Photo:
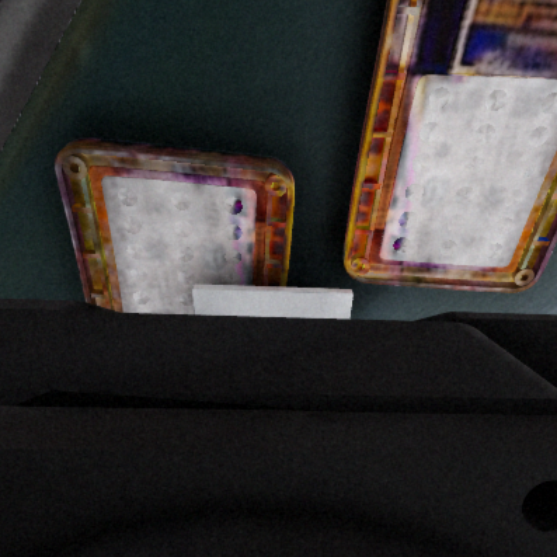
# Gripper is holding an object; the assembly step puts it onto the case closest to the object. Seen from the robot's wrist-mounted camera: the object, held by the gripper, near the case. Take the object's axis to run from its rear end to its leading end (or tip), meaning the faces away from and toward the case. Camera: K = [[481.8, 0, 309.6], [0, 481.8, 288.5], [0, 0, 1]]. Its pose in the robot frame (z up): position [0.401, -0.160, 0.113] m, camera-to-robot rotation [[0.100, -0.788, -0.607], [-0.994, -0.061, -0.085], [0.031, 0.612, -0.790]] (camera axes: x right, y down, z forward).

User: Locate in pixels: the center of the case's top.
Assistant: (187, 350)
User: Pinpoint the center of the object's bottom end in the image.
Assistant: (271, 369)
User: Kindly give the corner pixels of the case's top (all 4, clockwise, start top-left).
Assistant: (41, 141), (298, 162), (270, 469), (120, 464)
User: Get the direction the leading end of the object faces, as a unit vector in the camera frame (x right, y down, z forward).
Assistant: [-0.04, -0.55, 0.84]
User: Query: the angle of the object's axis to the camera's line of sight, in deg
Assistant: 43°
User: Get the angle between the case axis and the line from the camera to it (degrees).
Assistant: 46°
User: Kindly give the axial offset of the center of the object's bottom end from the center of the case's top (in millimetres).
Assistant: 7 mm
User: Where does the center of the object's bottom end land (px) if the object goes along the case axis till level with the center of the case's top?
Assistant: (271, 353)
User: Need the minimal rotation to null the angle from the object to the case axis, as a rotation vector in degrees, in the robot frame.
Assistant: [0, -5, 0]
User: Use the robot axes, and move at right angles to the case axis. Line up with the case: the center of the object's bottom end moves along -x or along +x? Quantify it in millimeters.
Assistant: -x, 1 mm
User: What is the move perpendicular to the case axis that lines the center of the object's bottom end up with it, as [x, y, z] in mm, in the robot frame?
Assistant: [-0.7, 25.2, 0.0]
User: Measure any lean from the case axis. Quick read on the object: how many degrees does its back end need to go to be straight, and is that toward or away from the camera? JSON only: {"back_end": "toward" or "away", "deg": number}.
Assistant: {"back_end": "away", "deg": 5}
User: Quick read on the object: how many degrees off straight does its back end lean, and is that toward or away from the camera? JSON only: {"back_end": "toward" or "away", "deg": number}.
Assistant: {"back_end": "toward", "deg": 5}
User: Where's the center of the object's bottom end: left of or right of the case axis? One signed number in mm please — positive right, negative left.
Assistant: 25
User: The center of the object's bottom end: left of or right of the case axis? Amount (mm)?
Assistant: right, 25 mm
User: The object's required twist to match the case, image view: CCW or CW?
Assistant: CW
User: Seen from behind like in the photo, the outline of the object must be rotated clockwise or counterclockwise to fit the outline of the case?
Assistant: clockwise
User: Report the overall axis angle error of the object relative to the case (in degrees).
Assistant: 5°
